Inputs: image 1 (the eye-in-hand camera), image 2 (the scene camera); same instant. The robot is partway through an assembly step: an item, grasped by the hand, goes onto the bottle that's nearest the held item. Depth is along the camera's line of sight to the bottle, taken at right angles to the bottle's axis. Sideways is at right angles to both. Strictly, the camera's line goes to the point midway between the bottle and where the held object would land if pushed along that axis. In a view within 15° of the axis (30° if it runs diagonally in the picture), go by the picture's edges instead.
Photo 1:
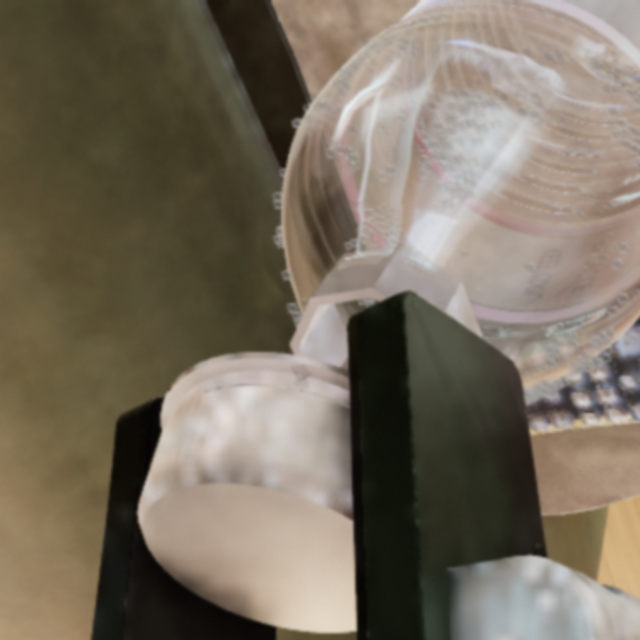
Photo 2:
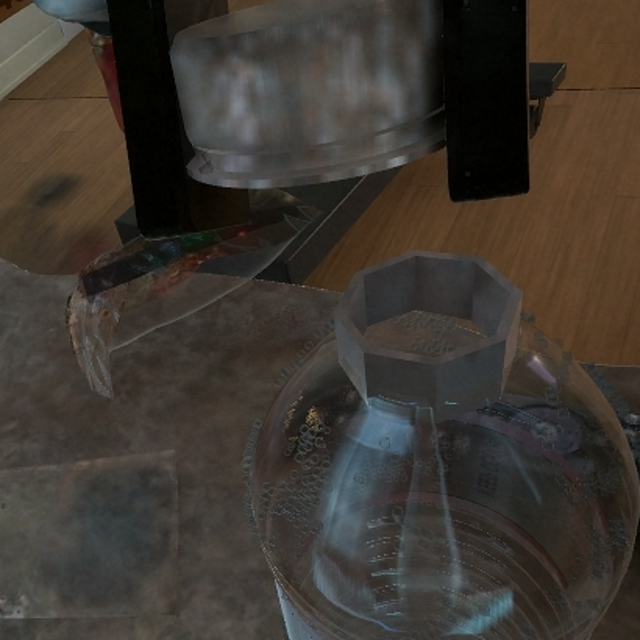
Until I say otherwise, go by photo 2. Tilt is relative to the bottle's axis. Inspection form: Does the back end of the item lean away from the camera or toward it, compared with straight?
The back end leans 14° away from the camera.
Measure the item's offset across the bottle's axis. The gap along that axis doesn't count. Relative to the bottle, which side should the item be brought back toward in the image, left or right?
Right
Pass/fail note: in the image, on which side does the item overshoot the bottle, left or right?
Left
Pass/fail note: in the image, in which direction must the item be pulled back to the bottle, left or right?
Right
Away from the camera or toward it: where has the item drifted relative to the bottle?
Toward it
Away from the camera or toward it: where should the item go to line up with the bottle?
Away from it
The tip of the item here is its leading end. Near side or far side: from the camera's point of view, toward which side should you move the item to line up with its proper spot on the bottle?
Far side
